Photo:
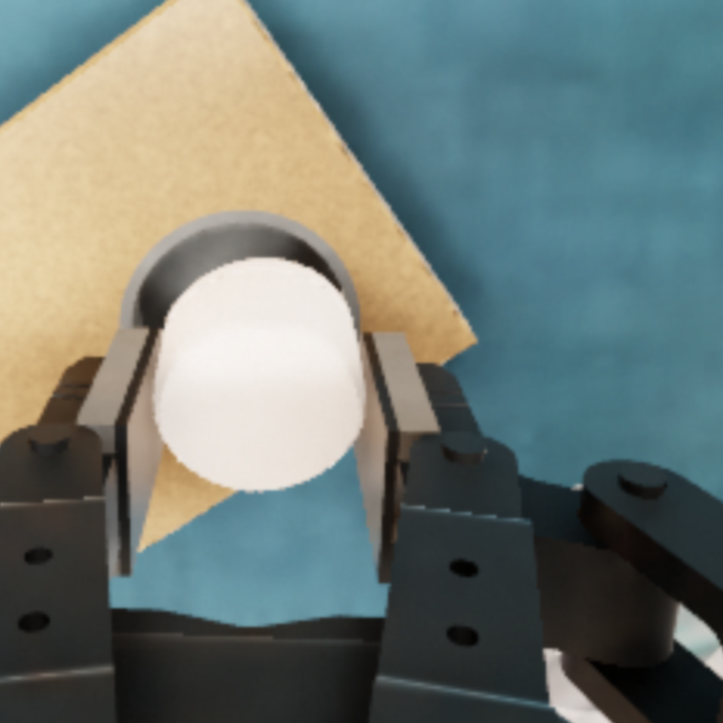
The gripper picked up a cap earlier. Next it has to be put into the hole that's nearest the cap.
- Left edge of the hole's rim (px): (131, 325)
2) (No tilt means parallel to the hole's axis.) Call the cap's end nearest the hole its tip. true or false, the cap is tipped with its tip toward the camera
true
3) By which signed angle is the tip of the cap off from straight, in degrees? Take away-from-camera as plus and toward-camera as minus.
-10°
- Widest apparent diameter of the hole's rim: 216 px
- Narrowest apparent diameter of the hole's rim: 200 px
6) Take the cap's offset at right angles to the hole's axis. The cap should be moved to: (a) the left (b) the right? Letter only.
a
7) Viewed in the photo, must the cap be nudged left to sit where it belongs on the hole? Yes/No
Yes
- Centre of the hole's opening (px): (239, 325)
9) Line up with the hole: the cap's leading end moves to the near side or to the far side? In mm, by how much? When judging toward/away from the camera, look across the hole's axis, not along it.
0.3 mm to the near side
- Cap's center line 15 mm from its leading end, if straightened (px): (259, 377)
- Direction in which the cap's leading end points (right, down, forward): [0.04, -0.47, 0.88]
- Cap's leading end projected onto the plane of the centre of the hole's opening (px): (258, 327)
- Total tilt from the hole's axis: 10 degrees
